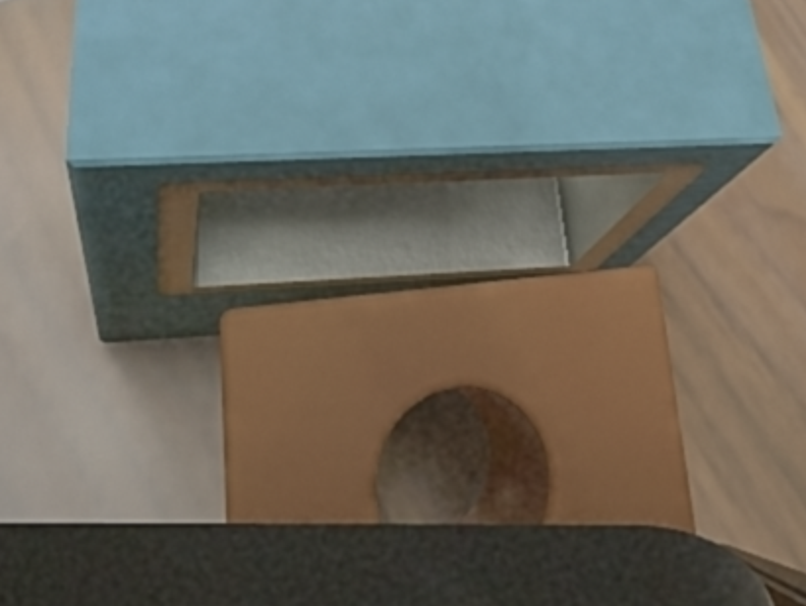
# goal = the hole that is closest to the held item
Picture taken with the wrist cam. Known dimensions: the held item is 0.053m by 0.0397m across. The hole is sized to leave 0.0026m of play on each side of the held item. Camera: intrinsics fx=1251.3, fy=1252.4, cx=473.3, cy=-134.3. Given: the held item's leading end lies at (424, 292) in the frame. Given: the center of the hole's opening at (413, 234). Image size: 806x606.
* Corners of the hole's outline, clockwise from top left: (198, 191), (668, 172), (572, 265), (191, 287)
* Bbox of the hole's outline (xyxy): [191, 172, 668, 287]
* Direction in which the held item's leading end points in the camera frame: [-0.10, -0.93, 0.34]
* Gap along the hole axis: 8 mm
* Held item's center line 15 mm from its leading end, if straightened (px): (434, 413)
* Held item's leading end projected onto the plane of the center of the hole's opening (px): (419, 234)
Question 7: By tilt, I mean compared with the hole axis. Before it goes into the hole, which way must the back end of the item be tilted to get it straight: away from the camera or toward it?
The back end must be tilted 11° toward the camera.
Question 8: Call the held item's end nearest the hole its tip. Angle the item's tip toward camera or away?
away
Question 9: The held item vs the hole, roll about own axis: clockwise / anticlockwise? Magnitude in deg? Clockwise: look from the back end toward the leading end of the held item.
3 degrees anticlockwise
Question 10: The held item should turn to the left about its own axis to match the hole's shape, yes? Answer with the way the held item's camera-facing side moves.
No
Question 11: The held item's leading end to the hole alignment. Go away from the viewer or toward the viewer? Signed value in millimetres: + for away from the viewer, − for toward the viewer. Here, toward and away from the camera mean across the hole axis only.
-1
